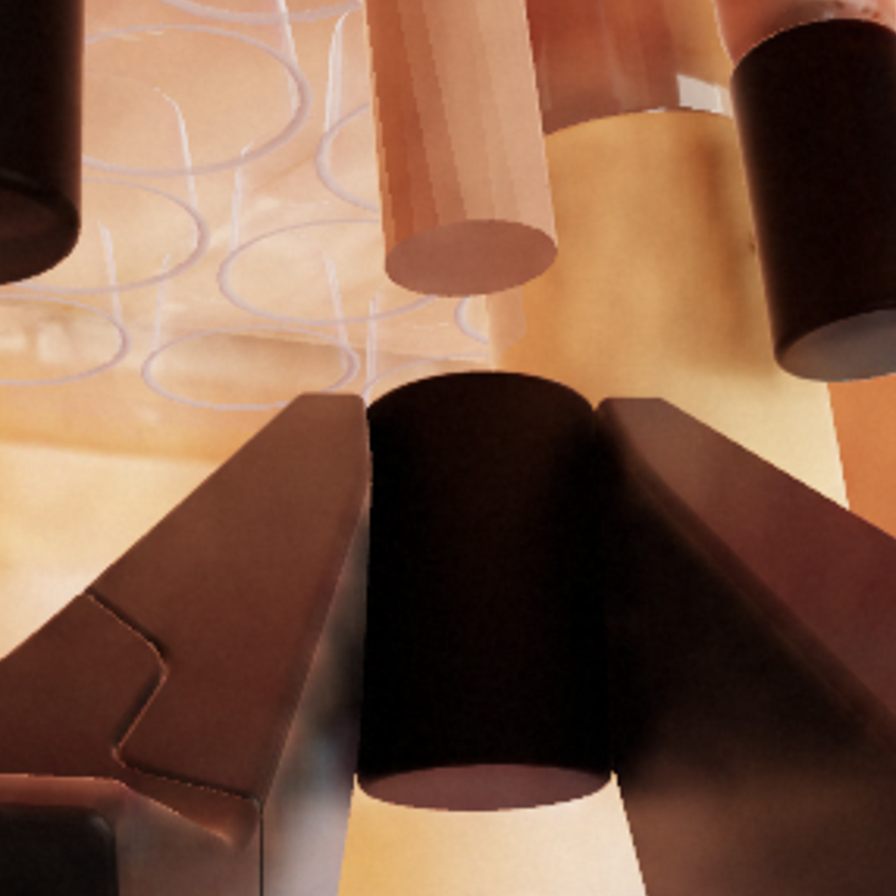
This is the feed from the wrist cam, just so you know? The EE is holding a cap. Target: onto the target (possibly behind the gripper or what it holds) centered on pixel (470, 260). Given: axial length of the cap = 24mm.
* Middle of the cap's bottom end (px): (478, 416)
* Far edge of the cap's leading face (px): (482, 460)
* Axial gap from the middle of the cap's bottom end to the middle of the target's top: 9.4 mm
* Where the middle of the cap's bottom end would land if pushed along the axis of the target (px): (464, 280)
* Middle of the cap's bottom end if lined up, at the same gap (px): (484, 398)

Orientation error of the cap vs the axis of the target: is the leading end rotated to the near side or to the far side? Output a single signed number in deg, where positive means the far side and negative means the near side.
3

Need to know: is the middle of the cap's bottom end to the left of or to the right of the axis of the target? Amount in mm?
0.5 mm left

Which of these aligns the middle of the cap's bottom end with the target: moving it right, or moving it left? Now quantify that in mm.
0.5 mm right

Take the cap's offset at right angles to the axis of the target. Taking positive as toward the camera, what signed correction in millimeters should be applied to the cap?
+3.0 mm

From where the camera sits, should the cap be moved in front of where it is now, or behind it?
in front
